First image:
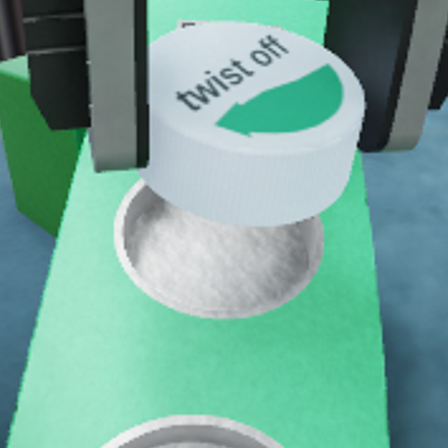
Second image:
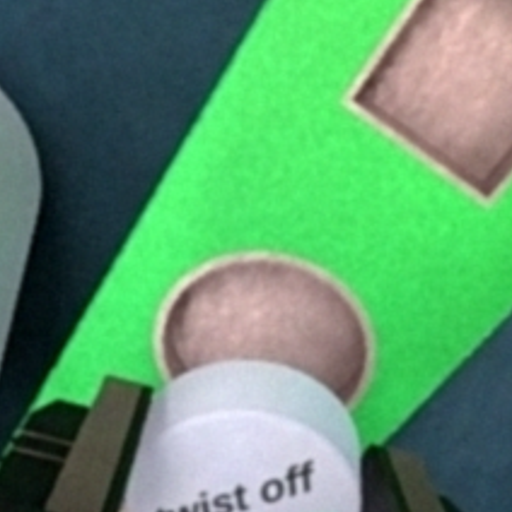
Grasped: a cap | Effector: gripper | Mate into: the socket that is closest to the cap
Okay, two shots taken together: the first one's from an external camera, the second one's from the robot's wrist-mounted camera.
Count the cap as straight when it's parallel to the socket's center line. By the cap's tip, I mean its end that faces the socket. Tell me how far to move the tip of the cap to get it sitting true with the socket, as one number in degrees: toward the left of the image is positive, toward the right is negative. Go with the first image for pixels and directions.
-2.8°
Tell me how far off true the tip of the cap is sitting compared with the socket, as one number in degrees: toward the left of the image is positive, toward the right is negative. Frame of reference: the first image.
2.8°
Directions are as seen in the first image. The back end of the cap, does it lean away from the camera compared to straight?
Yes
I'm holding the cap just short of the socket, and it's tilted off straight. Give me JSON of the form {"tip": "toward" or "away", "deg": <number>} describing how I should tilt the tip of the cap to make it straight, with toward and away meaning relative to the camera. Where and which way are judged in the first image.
{"tip": "away", "deg": 4.1}
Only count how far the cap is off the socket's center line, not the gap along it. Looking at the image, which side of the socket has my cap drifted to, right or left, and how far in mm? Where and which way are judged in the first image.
Right, 2.1 mm
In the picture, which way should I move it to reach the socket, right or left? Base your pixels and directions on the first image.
left
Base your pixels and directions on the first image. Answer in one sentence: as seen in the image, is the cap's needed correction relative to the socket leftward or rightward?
Its needed correction is leftward.
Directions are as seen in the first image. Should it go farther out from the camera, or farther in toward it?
Farther out from the camera, 3.0 mm.
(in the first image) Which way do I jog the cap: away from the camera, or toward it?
away
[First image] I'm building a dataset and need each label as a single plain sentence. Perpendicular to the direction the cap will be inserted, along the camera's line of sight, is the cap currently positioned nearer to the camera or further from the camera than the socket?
It is positioned nearer to the camera.
